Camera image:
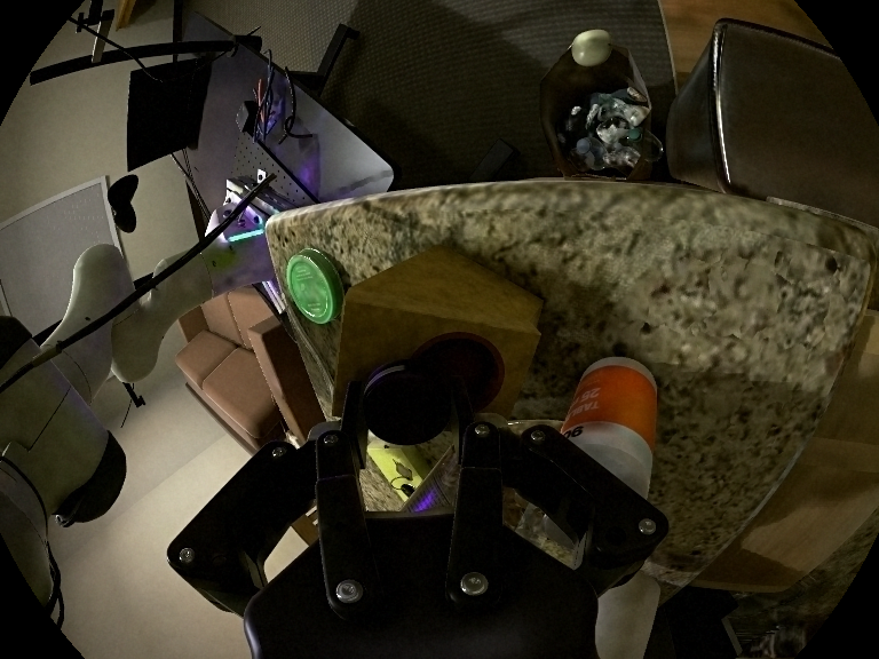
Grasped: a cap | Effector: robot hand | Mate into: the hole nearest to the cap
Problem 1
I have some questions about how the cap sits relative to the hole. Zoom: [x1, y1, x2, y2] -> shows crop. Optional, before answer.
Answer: [230, 270, 540, 580]
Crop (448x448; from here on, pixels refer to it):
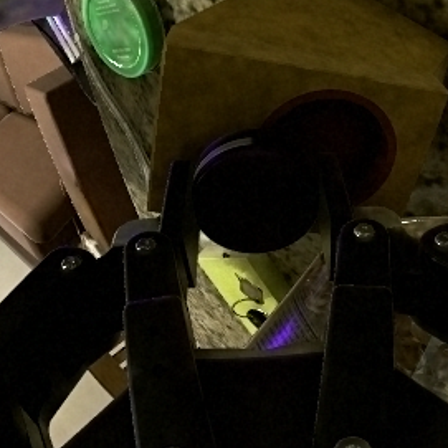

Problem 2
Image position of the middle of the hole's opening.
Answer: [325, 157]

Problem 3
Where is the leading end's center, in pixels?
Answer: [254, 181]

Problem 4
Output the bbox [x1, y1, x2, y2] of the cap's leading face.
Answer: [194, 127, 315, 227]

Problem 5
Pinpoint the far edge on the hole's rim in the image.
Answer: [331, 207]

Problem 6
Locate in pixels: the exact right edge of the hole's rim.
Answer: [388, 146]

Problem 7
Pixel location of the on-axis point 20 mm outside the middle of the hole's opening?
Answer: [335, 192]

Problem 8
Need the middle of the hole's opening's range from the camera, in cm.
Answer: 15.7 cm

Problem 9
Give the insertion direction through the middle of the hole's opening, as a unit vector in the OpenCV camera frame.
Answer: [-0.11, -0.39, 0.91]

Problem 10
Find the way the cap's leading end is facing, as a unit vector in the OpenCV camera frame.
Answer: [-0.11, -0.39, 0.91]

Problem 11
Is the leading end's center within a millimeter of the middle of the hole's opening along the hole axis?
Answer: Yes

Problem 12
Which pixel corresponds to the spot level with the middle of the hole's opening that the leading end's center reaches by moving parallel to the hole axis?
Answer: [254, 180]

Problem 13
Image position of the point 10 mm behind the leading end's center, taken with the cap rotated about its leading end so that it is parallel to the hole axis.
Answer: [255, 199]

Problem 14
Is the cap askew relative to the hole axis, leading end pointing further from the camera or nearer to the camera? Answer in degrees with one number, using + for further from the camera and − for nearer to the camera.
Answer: 0

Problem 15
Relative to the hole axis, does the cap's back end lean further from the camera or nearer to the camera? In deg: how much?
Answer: 0°

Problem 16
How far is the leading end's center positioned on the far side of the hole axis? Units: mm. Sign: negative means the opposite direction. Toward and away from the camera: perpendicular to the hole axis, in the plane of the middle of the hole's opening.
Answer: 4.5

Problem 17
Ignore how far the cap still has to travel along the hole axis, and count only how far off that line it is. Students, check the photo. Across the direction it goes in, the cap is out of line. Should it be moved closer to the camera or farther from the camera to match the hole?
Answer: Closer

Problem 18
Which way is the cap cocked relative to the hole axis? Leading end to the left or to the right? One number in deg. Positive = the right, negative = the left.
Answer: 0
